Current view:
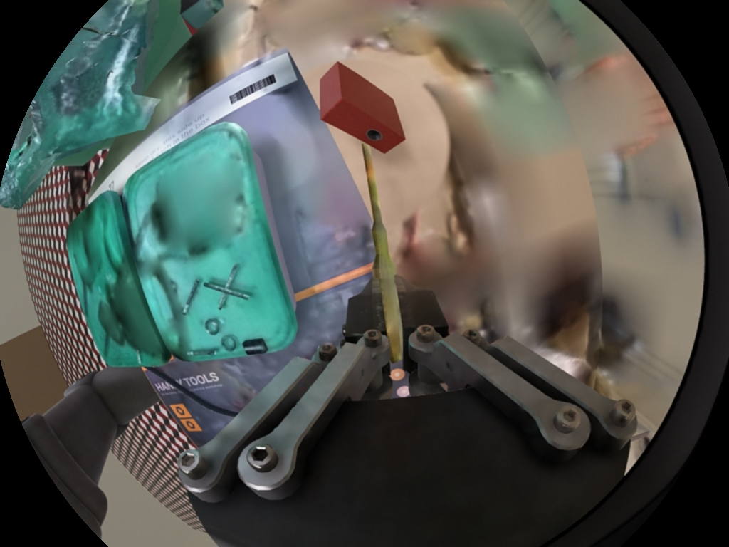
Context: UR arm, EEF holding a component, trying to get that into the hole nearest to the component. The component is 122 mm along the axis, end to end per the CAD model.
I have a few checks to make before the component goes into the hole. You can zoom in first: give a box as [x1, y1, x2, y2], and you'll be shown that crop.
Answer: [320, 100, 420, 200]
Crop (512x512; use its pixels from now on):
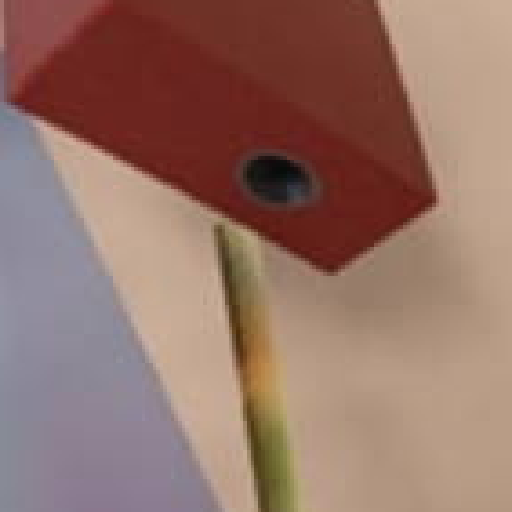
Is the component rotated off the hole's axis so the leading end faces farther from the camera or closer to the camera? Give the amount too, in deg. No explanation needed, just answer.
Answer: closer, 15 degrees
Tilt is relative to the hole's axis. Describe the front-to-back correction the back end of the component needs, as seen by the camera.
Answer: Leaning toward the camera
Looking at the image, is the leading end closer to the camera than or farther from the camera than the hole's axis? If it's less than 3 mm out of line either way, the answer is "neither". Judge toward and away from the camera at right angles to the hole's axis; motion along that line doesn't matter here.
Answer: closer
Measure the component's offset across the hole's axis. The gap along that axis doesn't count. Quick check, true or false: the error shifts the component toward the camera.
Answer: True
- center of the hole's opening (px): (277, 181)
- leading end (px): (234, 230)
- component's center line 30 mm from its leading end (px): (271, 475)
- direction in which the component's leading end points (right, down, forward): [-0.13, -0.99, -0.01]
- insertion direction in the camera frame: [-0.11, -0.96, 0.26]
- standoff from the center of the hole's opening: 11.5 mm
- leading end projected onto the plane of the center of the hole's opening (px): (223, 162)
